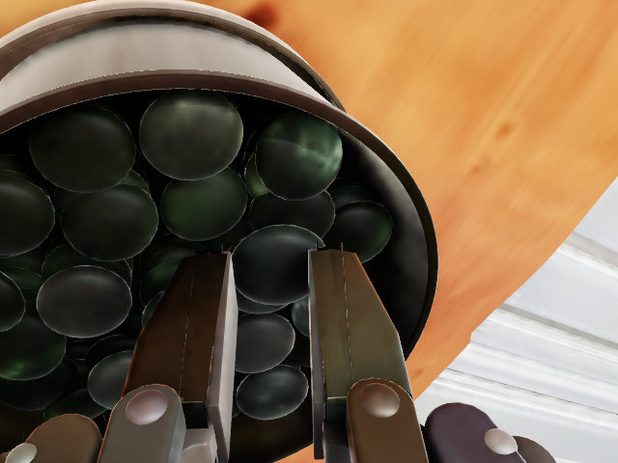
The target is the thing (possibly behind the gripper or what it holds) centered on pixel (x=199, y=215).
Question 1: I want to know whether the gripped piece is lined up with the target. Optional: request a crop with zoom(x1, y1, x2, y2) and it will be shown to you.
zoom(130, 120, 420, 410)
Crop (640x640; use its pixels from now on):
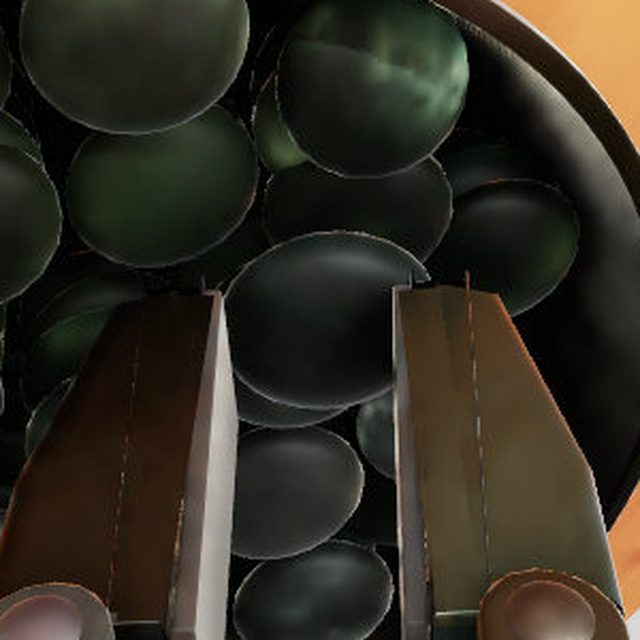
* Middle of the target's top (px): (153, 211)
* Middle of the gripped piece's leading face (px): (327, 309)
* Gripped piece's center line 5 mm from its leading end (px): (333, 344)
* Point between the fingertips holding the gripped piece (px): (312, 326)
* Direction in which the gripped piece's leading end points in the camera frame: [-0.15, -0.62, 0.77]
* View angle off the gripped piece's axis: 42°
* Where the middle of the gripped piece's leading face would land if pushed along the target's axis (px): (286, 193)
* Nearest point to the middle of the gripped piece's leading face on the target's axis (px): (180, 331)

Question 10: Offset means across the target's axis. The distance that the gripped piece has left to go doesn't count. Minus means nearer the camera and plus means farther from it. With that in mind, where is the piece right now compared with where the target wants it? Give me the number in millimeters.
+2 mm

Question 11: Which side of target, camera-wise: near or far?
Far.

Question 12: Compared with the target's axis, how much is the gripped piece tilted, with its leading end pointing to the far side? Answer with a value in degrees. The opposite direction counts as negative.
0

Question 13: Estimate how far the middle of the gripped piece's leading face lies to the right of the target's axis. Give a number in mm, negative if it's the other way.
14

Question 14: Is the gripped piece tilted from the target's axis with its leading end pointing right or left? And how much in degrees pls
Right, 6°

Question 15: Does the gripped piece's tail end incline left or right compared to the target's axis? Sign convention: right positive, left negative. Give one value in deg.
-6
